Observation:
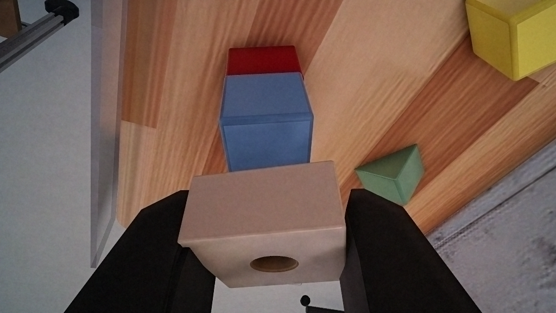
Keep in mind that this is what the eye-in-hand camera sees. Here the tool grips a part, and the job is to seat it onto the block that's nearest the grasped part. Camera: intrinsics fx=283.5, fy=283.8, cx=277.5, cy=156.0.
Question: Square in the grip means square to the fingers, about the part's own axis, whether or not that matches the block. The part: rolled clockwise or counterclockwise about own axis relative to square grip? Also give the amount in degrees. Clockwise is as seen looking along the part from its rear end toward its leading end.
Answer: Counterclockwise, 8°
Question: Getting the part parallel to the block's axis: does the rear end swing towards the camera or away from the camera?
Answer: Towards
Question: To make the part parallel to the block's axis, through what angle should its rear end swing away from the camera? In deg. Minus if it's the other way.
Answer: -8
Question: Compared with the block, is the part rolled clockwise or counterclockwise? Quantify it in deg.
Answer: Counterclockwise, 10°
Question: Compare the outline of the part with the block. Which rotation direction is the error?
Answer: Counterclockwise
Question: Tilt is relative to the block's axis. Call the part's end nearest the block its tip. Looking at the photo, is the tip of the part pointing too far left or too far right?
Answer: It's pointing too far right.
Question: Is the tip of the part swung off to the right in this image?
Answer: Yes.
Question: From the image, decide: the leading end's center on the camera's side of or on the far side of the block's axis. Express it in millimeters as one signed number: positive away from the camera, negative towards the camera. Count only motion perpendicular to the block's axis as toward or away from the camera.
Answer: -22
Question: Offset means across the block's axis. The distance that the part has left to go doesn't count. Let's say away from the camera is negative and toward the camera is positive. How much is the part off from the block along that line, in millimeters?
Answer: +22 mm
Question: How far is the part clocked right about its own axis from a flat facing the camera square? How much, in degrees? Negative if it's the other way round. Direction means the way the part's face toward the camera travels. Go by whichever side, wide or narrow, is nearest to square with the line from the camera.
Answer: -11
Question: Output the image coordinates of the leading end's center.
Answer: (274, 203)
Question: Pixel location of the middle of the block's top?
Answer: (270, 187)
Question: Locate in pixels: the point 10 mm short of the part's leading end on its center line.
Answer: (274, 244)
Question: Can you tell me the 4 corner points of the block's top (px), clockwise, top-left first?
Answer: (217, 121), (315, 115), (304, 231), (240, 236)
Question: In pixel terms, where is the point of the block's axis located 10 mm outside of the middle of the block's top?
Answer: (272, 211)
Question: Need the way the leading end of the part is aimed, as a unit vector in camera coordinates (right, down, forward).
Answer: [-0.02, -0.77, 0.63]
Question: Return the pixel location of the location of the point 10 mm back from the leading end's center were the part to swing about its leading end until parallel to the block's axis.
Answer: (277, 241)
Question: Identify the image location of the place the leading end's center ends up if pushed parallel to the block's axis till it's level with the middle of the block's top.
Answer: (268, 139)
